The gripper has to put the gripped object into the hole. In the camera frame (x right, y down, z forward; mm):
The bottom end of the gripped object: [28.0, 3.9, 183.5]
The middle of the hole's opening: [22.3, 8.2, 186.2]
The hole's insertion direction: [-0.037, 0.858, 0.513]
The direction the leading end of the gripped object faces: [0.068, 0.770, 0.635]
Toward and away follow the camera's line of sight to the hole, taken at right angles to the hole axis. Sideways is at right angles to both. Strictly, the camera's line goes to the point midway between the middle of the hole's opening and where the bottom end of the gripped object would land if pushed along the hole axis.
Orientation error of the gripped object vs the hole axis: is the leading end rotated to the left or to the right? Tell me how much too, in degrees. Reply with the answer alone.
Right, 4°
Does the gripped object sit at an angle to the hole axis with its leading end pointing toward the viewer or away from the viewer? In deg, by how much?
Away, 10°
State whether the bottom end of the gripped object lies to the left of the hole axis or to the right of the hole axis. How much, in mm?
Right, 5.4 mm
